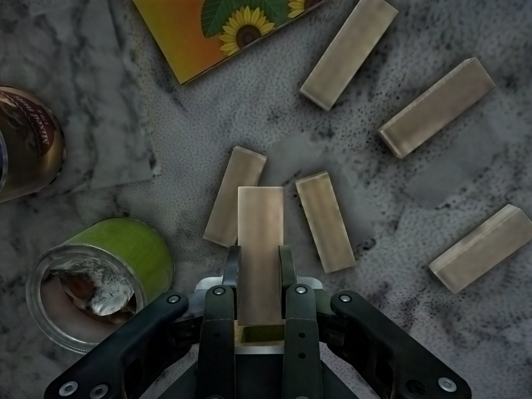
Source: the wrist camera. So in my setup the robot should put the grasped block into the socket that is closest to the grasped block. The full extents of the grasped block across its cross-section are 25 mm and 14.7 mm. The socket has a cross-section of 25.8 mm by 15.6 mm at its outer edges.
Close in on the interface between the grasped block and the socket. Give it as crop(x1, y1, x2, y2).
crop(90, 159, 330, 399)
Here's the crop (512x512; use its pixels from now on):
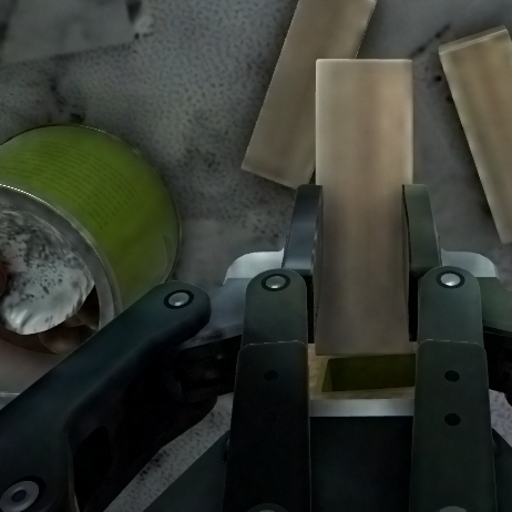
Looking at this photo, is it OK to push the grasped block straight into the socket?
No. Tilt the grasped block's tail end 8.1° left and 13.9° closer to the camera, pivoting on its leading end. Roll it 8.2° clockwise, as seen from its tail end. Move the grasped block 0.09 cm right and 1.01 cm farther from the camera. Then push it straight in.
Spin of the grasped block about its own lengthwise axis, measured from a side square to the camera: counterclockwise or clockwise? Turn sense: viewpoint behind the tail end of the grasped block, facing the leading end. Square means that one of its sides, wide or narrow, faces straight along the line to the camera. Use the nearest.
Counterclockwise
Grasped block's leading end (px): (363, 346)
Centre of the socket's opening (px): (369, 372)
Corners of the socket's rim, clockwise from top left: (328, 358), (416, 352), (415, 386), (320, 392)
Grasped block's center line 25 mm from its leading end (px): (363, 251)
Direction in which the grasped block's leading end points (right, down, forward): [0.00, 1.00, -0.01]
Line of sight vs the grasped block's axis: 71.8°
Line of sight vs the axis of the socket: 56.0°
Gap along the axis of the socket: 1.47 cm
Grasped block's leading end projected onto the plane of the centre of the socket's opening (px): (369, 394)
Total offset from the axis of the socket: 1.01 cm
